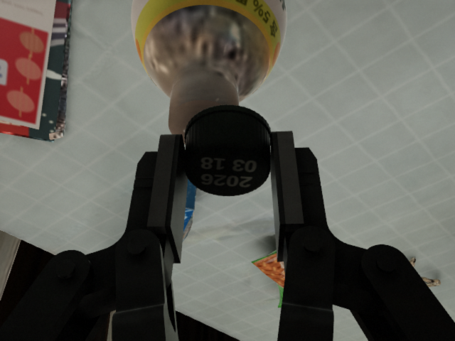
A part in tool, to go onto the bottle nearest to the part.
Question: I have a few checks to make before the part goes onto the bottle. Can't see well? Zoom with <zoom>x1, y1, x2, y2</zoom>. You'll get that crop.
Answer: <zoom>130, 40, 310, 220</zoom>
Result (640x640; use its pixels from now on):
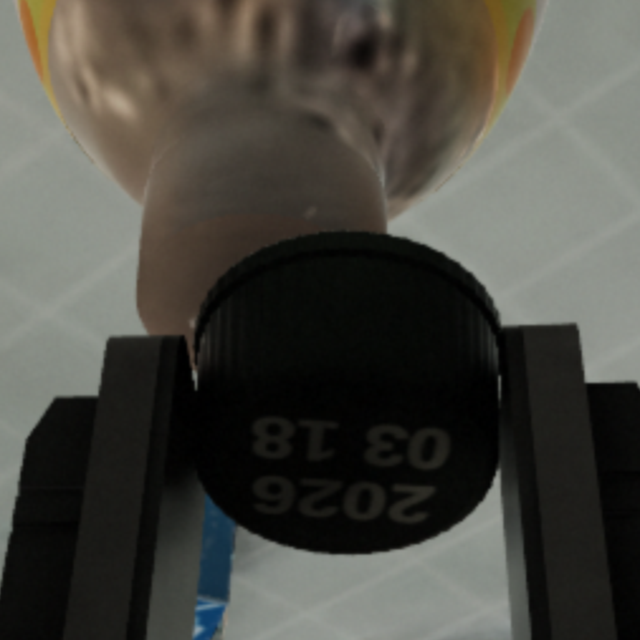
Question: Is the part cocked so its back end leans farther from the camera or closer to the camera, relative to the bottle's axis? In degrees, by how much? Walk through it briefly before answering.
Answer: If it were straight, the part would be seen about 47° from end-on
It's seen about 47° from end-on
Its back end leans 47 - 47 = 0°
Answer: 0 degrees
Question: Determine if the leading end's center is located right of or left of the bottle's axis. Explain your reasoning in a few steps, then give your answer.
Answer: Leading end at [348, 340], bottle at [260, 305]
Gap along the axis ≈ 3.9 mm
Pushed straight on, it lands at [348, 312]
Its miss has a component of 89.0 px right
Scale that way ≈ 9.96 px/mm
Offset = 89.0 / 9.96 = 8.9 mm
Answer: right
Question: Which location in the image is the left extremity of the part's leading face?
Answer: [194, 335]
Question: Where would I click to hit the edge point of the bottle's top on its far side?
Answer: [259, 388]
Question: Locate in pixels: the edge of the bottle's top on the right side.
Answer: [385, 309]
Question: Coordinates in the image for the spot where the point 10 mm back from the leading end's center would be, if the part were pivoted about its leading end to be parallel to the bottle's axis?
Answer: [348, 417]
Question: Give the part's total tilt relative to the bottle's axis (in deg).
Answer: 0
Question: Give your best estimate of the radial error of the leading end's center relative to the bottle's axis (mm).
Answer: 9.0
